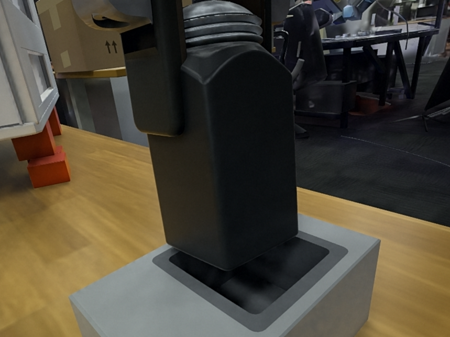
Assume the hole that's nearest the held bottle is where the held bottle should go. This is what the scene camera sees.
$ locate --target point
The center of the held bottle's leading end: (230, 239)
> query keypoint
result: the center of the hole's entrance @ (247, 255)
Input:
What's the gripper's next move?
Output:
Tilt the held bottle's top 2 degrees to the right and 9 degrees nearer to the camera, pivoting on its bottom. Roll it 3 degrees anticlockwise, as seen from its top. Move the held bottle 0.0053 m to the right and 0.0045 m nearer to the camera. Then slide it straight in.

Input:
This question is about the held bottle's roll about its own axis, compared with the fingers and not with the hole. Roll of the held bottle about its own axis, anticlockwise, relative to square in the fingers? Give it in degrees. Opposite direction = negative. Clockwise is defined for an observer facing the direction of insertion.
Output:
-2
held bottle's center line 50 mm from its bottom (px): (213, 85)
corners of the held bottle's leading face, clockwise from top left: (163, 244), (232, 216), (301, 234), (227, 274)
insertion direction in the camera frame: [0.10, 0.90, 0.42]
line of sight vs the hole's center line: 55 degrees
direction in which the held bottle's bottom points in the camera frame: [0.13, 0.95, 0.27]
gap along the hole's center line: 0.0035 m
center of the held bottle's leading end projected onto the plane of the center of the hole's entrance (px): (231, 247)
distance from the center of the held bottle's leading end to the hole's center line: 0.0070 m
